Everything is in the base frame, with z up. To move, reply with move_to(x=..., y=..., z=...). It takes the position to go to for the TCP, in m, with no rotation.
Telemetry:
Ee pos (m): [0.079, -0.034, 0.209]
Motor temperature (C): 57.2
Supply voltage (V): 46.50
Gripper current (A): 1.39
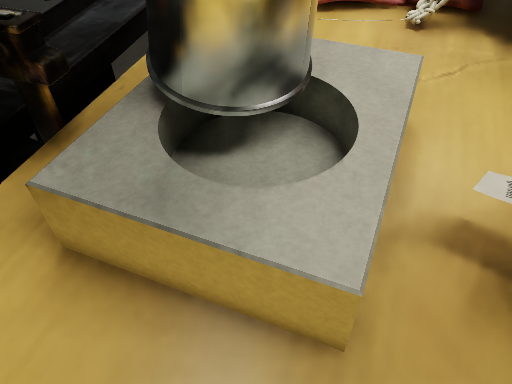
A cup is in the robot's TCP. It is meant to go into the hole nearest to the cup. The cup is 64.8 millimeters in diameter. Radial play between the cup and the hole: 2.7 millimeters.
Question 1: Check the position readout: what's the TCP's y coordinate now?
-0.034 m
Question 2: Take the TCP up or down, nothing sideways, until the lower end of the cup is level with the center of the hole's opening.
move_to(x=0.079, y=-0.034, z=0.203)
